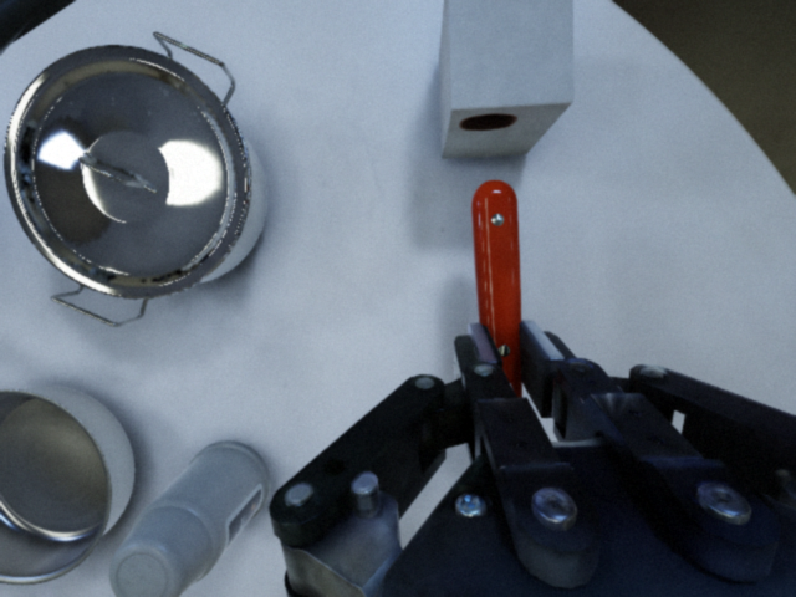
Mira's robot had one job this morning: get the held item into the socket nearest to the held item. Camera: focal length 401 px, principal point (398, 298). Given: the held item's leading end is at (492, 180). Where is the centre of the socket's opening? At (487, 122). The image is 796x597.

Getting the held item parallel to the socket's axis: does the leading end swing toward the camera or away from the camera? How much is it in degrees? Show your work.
If it were straight, the held item would be seen about 78° from end-on
It's seen about 75° from end-on
Its tail end leans 78 - 75 = 3° toward the camera, so its leading end points away from the camera
=> Toward, 3°
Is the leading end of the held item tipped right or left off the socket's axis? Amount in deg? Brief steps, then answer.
Leading end at (492, 180)
50 mm back along its center line: (498, 306)
If it were straight, that would be at (495, 306)
The difference has a component of 3.4 px right
At about 2.57 px/mm, that's 3.4 / 2.57 = 1.3 mm
Its tail end leans asin(1.3 / 50) = 1° that way, so its leading end points left
=> Left, 1°
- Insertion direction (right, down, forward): [-0.04, -1.00, -0.06]
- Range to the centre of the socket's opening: 17.6 cm
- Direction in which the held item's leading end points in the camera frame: [-0.05, -1.00, -0.01]
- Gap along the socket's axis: 22.5 mm
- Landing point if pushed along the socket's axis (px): (491, 122)
